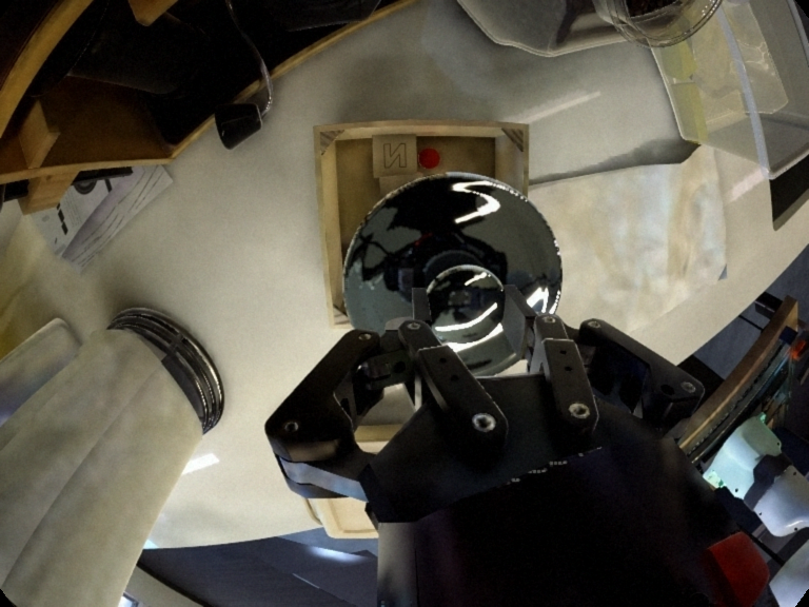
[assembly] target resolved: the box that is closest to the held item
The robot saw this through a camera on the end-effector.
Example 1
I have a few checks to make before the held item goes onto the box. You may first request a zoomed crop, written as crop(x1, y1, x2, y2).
crop(200, 40, 670, 510)
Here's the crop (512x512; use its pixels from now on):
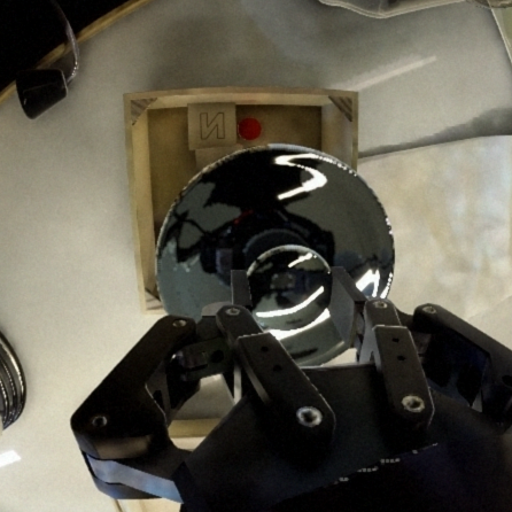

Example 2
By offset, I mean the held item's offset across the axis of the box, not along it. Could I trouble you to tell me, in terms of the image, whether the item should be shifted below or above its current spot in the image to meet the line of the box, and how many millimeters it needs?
Above, 30.5 mm

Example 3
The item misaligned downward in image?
Yes

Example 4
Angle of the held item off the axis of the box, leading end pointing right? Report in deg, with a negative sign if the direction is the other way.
2

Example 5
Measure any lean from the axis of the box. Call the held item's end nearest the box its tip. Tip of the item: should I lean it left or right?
Left.

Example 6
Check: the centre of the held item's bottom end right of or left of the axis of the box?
right

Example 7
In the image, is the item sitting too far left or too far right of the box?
Right

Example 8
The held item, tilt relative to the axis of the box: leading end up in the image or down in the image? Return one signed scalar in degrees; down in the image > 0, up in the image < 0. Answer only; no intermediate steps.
1
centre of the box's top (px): (246, 203)
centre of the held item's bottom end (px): (276, 263)
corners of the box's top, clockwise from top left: (119, 93), (359, 90), (349, 304), (141, 316)
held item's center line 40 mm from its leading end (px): (289, 291)
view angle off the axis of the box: 11 degrees
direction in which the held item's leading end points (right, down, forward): [-0.01, -0.36, 0.93]
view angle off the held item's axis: 20 degrees

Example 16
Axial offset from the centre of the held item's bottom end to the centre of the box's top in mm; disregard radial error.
Unclear from nearly end-on: about 8 to 30 mm. A look from the side would help.
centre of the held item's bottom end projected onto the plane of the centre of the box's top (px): (271, 255)
